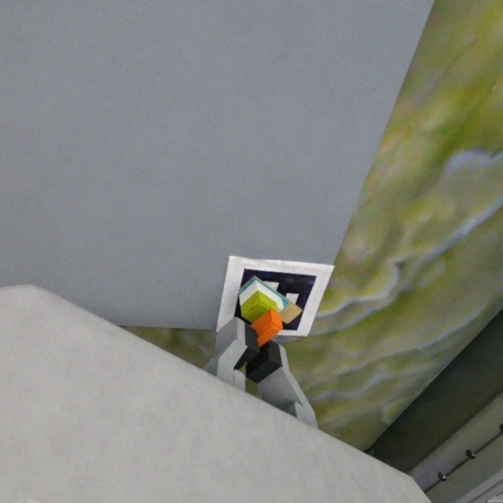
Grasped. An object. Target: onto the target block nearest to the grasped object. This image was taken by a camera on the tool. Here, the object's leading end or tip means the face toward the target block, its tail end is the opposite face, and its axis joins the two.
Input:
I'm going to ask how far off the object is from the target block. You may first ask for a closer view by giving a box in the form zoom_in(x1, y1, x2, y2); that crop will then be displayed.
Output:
zoom_in(200, 270, 300, 370)
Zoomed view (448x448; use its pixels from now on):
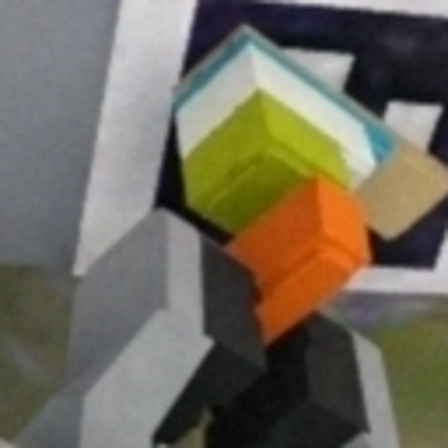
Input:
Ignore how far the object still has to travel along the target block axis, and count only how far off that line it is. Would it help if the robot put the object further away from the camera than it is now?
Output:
No
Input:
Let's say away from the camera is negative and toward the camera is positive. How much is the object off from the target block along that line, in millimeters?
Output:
-1.9 mm
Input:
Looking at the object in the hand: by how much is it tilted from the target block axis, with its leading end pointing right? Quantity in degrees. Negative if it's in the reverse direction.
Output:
+5.8
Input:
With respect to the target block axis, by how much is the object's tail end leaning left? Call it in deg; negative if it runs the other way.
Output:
+5.8
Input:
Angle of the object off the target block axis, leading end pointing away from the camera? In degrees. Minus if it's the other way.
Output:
-0.4
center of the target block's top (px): (272, 207)
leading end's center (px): (251, 257)
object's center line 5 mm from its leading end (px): (253, 288)
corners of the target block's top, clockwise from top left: (198, 215), (272, 149), (346, 199), (273, 262)
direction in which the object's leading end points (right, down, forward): [-0.02, -0.51, 0.86]
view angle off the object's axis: 46.8°
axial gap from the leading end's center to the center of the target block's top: 5.9 mm
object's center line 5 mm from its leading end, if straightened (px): (257, 287)
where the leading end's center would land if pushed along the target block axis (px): (246, 224)
